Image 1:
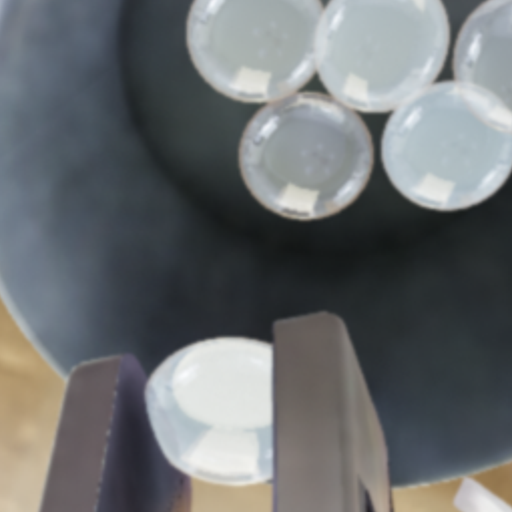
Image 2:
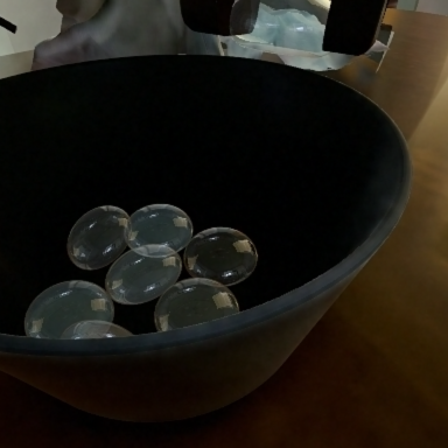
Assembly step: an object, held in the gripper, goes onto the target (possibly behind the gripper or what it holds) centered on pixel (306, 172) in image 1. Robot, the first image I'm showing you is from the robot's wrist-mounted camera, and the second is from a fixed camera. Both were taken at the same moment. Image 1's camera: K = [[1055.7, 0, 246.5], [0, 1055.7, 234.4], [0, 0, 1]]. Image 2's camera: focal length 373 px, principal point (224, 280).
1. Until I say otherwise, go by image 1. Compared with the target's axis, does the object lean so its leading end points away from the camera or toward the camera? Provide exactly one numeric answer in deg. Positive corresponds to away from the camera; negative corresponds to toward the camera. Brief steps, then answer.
If it were straight, the object would be seen about 35° from end-on
It's seen about 47° from end-on
Its rear end leans 47 - 35 = 12° away from the camera, so its leading end points toward the camera
Answer: -12
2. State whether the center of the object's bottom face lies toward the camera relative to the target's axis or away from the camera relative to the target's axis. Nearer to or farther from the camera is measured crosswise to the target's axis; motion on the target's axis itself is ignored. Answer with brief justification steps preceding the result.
Image 1: leading end at (234, 387), target at (306, 172)
Image 2: leading end at (280, 50), target at (220, 239)
Let g be the gap along the axis, d the offset away from image 1's camera, and s the offset to the right in image 1
s ≈ -8.3 mm
In image 1 it looks 22.7 mm out along the axis: 0.4 g + 0.91 d + 0.06 s = 22.7
In image 2 it looks 31.6 mm out along the axis: 0.76 g + 0.51 d + 0.4 s = 31.6
Solving: g = 40.9 mm, d = 7.5 mm
Answer: Away
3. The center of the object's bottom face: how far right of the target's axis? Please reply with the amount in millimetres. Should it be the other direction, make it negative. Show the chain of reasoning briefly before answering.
Leading end at (234, 387), target at (306, 172)
Gap along the axis ≈ 41.0 mm
Pushed straight on, it lands at (246, 219)
Its miss has a component of 59.4 px left
Scale that way ≈ 7.12 px/mm
Offset = 59.4 / 7.12 = 8.3 mm
Answer: -8.3
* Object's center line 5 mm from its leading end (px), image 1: (232, 423)
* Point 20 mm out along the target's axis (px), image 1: (309, 238)
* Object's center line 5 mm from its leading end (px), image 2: (286, 14)
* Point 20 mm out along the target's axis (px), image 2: (218, 166)
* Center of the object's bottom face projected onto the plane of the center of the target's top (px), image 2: (264, 236)
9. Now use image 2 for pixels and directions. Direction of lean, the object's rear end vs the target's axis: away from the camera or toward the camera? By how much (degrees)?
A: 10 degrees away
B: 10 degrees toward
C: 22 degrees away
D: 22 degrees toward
A
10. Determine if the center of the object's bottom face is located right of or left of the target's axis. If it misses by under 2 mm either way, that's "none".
Right
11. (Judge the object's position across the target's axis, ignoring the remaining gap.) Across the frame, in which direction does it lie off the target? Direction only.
right
